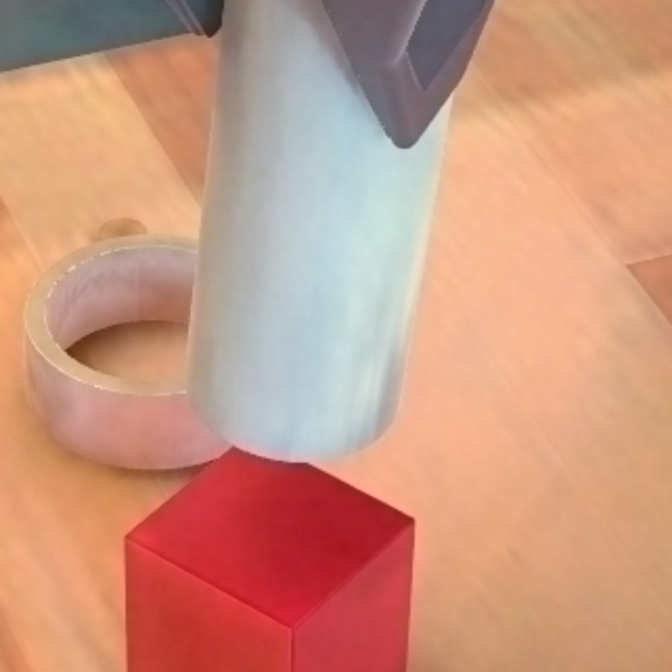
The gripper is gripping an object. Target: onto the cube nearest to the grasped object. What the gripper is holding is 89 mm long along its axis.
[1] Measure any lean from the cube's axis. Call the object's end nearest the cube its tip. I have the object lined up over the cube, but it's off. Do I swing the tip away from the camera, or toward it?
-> Toward the camera.
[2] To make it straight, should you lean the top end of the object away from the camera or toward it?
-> away
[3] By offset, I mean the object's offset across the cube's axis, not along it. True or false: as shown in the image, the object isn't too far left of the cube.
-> True
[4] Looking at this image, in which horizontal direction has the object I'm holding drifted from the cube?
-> To the right.
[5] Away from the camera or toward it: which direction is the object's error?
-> Away from the camera.
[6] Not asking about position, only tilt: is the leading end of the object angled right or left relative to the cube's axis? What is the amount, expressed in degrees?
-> left, 4 degrees
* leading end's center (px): (292, 389)
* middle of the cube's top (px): (270, 525)
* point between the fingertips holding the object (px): (320, 46)
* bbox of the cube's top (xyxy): [120, 428, 419, 630]
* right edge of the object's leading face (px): (400, 399)
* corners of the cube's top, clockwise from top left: (120, 534), (249, 428), (419, 516), (292, 630)
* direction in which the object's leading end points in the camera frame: [-0.07, 0.75, 0.66]
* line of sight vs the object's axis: 47 degrees
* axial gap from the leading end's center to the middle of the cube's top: 19.2 mm
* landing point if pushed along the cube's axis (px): (288, 497)
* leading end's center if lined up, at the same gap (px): (273, 417)
